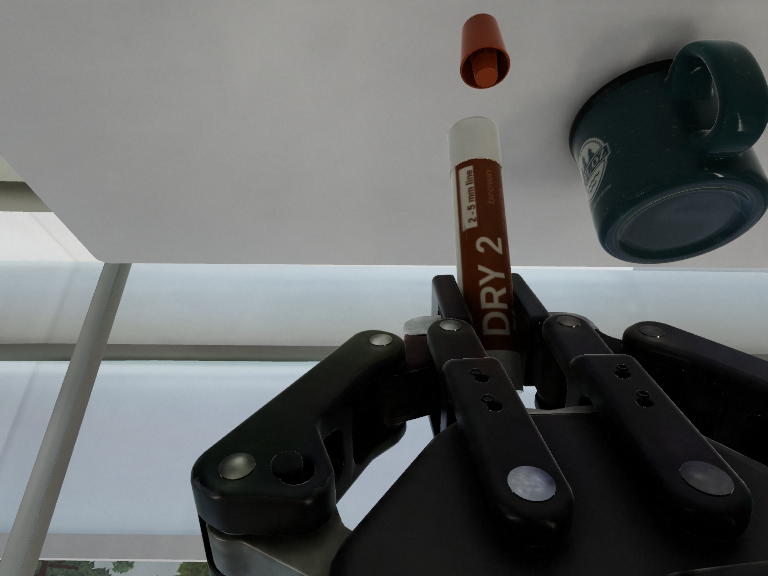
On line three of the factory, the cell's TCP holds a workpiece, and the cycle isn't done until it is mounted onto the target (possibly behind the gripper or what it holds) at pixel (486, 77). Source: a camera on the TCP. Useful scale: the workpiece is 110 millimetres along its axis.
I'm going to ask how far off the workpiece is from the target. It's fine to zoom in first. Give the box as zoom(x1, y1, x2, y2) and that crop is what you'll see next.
zoom(380, 0, 570, 190)
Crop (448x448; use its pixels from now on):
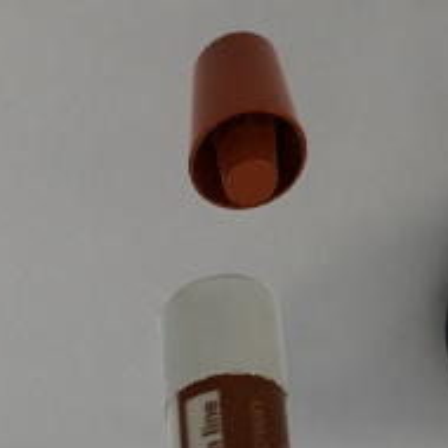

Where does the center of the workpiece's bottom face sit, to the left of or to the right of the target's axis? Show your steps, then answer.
Leading end at [217, 310], target at [250, 183]
Gap along the axis ≈ 25.9 mm
Pushed straight on, it lands at [205, 194]
Its miss has a component of 46.7 px to the left
Scale that way ≈ 6.48 px/mm
Offset = 46.7 / 6.48 = 7.2 mm
Answer: left

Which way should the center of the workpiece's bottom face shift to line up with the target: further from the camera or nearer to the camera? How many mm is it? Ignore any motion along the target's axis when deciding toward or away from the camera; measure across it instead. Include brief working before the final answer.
Leading end at [217, 310], target at [250, 183]
Gap along the axis ≈ 25.9 mm
Pushed straight on, it lands at [205, 194]
Its miss has a component of 0.9 px further from the camera
Scale that way ≈ 5.24 px/mm
Offset = 0.9 / 5.24 = 0.2 mm
Answer: nearer, 0.2 mm

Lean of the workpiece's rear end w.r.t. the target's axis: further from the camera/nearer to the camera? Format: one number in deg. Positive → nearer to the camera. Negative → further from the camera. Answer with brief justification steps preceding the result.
Leading end at [217, 310]
20 mm back along its center line: [228, 427]
If it were straight, that would be at [229, 412]
The difference has a component of 16.1 px further from the camera
At about 4.72 px/mm, that's 16.1 / 4.72 = 3.4 mm
Its rear end leans asin(3.4 / 20) = 10° that way, so its leading end points nearer to the camera
Answer: -10
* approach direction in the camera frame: [0.01, -0.87, 0.49]
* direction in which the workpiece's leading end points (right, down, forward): [-0.01, -0.94, 0.34]
